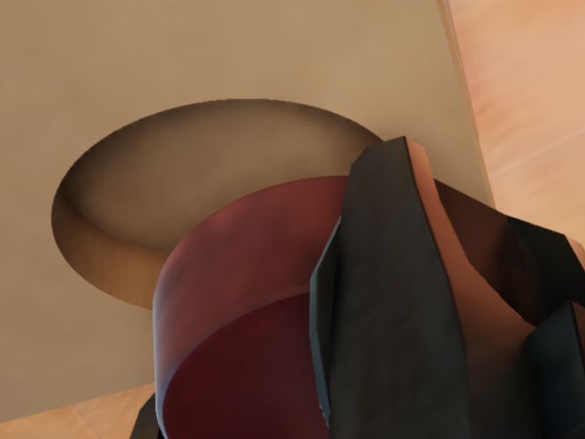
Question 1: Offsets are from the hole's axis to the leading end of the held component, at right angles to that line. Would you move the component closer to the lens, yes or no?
Yes
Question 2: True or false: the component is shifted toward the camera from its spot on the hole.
False
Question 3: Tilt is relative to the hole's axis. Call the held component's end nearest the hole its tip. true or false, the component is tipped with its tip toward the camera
false
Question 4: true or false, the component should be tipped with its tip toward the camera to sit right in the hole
true
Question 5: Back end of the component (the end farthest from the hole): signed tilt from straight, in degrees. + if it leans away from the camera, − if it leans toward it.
-9.1°
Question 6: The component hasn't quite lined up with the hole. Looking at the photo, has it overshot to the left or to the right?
It has overshot to the right.
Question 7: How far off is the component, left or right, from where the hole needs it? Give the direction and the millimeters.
9.1 mm right
